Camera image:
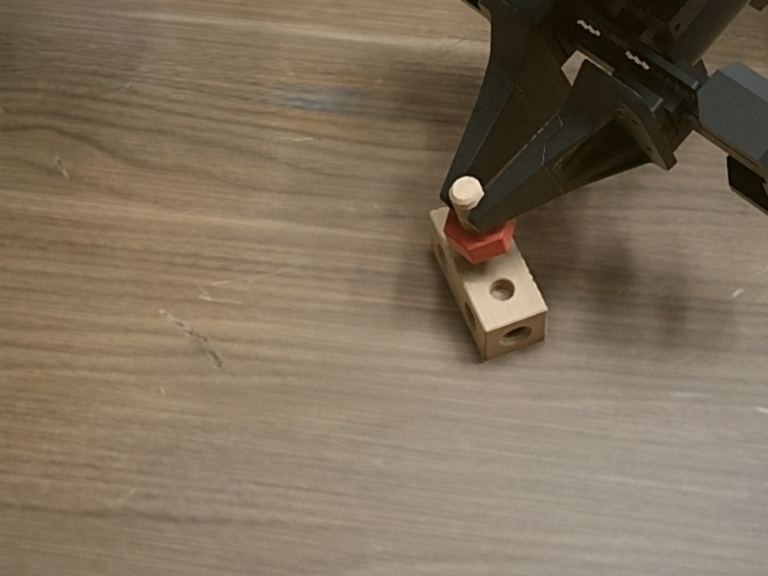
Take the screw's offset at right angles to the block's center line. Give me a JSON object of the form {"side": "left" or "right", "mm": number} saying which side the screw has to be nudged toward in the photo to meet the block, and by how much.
{"side": "right", "mm": 1.9}
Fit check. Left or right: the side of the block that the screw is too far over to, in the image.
Left
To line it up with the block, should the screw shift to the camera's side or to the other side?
the camera's side
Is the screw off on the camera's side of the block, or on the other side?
the other side
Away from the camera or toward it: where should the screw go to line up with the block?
Toward it
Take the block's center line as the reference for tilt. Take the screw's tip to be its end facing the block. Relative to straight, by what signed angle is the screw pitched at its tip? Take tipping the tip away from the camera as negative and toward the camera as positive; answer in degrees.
-2°
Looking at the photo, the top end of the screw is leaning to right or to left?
left
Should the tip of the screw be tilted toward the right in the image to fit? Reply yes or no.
no
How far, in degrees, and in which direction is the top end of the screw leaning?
12° to the left
